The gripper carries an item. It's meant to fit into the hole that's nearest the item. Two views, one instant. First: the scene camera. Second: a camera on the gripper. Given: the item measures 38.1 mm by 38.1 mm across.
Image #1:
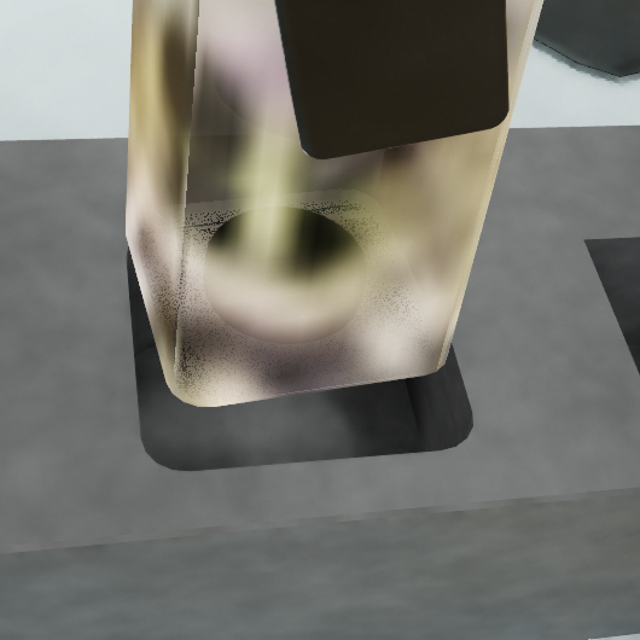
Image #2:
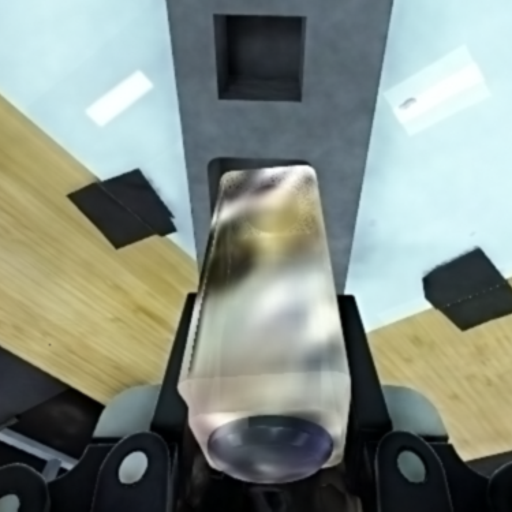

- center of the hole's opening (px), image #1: (293, 332)
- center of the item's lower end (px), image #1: (282, 292)
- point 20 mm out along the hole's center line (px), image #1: (306, 227)
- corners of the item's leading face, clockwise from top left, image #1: (118, 215), (370, 190), (457, 375), (174, 417)
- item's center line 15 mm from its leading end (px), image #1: (294, 211)
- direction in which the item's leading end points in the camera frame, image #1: [-0.16, 0.73, 0.67]
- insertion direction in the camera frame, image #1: [-0.13, 0.71, 0.69]
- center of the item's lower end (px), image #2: (271, 202)
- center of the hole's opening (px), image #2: (259, 200)
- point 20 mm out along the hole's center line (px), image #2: (256, 235)
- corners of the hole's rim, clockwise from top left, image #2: (206, 156), (313, 160), (307, 238), (212, 235)
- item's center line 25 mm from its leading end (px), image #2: (271, 251)
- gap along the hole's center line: 2.5 mm
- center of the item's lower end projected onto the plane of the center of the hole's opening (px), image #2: (272, 199)
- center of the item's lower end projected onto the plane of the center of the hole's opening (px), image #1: (281, 304)
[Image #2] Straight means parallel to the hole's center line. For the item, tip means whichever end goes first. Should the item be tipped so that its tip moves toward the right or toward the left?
Its tip should move toward the right.
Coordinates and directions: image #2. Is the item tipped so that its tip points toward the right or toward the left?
Its tip points toward the left.
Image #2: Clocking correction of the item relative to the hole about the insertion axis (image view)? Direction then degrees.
CW 7 deg
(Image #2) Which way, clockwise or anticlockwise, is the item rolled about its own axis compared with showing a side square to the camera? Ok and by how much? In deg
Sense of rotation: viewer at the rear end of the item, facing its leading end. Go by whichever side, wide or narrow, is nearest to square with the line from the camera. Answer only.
anticlockwise, 7 deg
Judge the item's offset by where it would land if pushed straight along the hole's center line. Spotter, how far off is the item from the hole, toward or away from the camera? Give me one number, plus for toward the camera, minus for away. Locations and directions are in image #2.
+1.3 mm
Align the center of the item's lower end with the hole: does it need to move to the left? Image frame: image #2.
yes
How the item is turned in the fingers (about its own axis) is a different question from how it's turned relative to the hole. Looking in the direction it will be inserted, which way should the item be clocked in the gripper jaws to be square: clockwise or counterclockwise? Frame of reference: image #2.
Clockwise
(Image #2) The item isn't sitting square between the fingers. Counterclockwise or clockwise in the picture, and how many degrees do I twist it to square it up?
Clockwise, 8°
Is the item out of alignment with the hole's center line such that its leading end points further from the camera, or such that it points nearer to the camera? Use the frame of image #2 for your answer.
nearer
